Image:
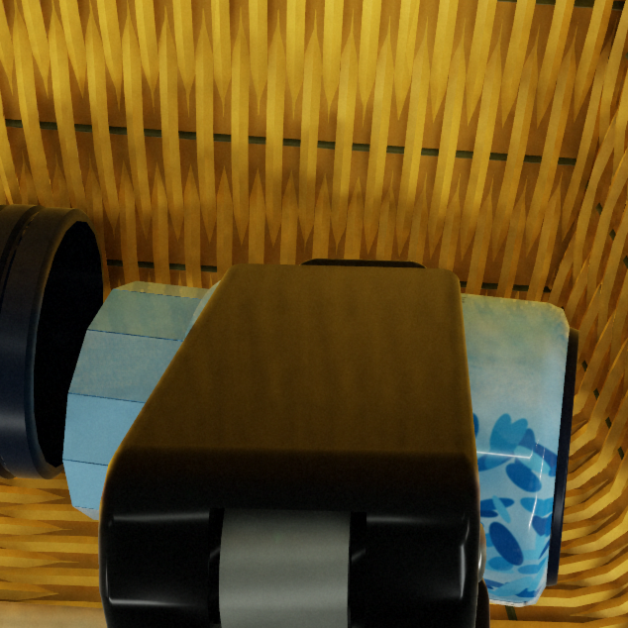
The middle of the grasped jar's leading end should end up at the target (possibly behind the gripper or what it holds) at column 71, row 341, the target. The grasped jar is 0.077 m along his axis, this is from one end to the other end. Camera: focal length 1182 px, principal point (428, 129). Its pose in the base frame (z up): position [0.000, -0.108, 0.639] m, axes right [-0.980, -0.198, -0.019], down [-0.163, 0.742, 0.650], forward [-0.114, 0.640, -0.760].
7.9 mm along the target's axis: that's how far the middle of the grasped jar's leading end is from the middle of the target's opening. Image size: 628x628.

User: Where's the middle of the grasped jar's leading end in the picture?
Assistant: (115, 397)
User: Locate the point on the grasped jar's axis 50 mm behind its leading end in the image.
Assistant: (404, 433)
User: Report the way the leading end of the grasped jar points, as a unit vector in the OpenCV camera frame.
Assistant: [-0.99, -0.09, 0.14]
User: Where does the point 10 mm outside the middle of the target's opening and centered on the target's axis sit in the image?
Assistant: (130, 344)
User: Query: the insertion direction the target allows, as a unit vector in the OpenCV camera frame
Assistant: [-1.00, -0.05, -0.02]
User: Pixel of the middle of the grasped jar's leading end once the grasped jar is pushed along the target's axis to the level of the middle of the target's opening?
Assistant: (68, 395)
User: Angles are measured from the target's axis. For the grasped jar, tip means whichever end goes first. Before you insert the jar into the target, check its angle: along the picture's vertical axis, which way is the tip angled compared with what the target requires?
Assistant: Up
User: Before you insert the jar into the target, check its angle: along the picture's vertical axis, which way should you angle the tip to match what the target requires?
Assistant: Down
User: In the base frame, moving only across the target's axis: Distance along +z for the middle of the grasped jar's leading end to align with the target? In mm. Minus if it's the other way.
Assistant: -5.8
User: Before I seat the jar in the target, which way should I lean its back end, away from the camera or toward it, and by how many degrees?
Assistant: Away from the camera, by 8.5 degrees.
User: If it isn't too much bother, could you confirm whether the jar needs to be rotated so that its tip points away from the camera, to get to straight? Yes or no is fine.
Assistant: No
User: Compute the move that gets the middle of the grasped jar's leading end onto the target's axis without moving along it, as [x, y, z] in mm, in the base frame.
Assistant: [1.0, -6.9, -5.8]
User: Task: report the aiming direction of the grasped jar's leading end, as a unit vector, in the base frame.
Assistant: [0.97, 0.22, -0.14]
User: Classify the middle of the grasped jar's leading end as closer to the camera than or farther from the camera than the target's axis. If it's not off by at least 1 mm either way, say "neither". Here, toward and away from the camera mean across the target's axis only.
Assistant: farther
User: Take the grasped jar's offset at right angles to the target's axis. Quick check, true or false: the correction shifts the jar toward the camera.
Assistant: True
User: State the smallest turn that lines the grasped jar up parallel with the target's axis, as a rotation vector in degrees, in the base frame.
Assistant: [1, -8, -4]
